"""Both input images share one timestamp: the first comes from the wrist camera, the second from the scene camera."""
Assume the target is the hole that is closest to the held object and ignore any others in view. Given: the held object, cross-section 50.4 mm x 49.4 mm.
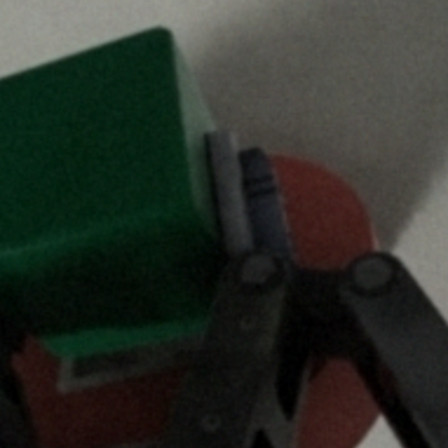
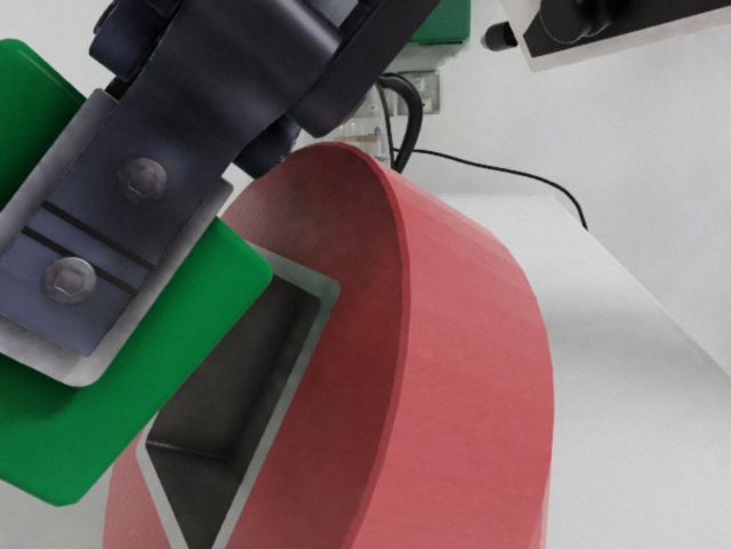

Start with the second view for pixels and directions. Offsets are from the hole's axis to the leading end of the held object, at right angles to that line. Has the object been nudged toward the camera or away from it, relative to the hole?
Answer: Away from it

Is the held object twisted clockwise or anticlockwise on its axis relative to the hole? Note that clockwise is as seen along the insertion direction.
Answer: Clockwise

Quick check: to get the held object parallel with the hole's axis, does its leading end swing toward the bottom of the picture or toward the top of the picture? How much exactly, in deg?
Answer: 18 degrees up

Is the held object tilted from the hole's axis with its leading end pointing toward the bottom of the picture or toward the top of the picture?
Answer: Down
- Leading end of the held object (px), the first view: [149, 256]
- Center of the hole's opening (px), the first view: [165, 285]
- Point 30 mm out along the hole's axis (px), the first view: [114, 204]
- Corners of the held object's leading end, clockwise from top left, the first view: [63, 201], [229, 155], [258, 321], [59, 362]
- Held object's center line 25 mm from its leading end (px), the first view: [110, 203]
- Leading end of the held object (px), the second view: [160, 347]
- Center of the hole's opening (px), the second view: [218, 384]
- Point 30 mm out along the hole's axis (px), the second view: [69, 341]
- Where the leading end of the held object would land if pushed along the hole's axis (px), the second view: [222, 366]
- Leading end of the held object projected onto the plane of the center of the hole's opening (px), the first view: [171, 291]
